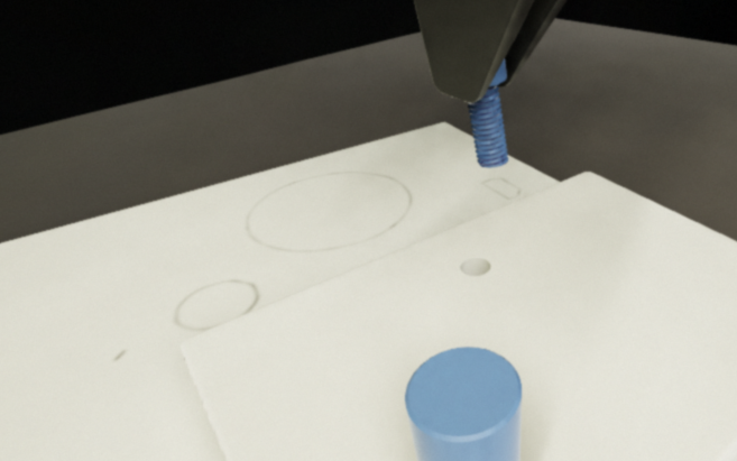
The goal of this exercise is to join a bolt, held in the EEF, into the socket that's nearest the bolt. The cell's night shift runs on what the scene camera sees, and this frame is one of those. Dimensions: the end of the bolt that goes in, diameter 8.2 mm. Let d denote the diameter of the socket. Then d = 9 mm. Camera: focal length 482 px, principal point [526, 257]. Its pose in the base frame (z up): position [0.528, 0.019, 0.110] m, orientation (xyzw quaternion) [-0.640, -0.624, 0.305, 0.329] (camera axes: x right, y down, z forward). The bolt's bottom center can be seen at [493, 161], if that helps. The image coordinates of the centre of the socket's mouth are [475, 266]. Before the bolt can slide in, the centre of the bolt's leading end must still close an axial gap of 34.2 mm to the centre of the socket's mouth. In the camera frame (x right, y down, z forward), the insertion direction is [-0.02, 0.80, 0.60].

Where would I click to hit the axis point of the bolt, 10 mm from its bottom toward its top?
[487, 124]

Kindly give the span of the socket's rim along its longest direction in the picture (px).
30

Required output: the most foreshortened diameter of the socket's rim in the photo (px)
18

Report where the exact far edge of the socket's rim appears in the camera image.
[475, 257]

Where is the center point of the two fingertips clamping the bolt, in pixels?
[475, 90]

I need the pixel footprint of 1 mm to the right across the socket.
3.3

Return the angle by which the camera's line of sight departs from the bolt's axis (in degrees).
68

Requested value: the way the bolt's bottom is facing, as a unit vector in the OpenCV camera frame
[0.11, 0.83, 0.55]

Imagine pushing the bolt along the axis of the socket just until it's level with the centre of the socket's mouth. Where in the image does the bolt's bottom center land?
[495, 265]

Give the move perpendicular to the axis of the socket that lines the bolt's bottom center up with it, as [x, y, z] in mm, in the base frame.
[0.4, -6.0, 0.0]

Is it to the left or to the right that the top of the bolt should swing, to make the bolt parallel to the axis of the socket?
Right

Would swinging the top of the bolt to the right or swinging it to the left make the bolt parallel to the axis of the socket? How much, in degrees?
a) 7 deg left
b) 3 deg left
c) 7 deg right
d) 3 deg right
c

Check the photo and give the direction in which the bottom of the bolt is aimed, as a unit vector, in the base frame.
[0.06, 0.13, -0.99]
